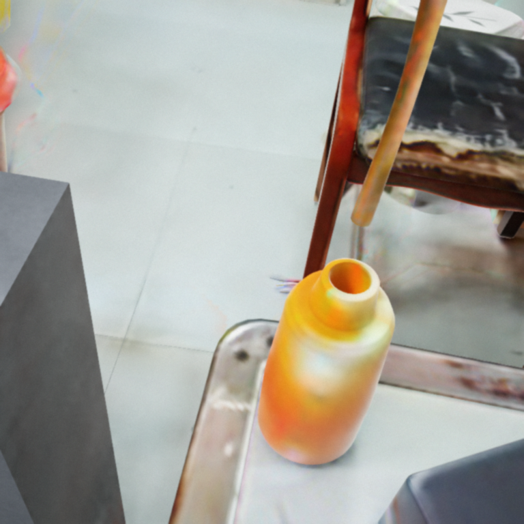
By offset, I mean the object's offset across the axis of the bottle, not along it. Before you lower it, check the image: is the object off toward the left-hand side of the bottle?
Yes
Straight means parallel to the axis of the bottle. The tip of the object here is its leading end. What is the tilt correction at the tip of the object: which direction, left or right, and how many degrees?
Right, 2°
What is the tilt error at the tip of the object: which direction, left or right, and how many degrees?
Left, 2°
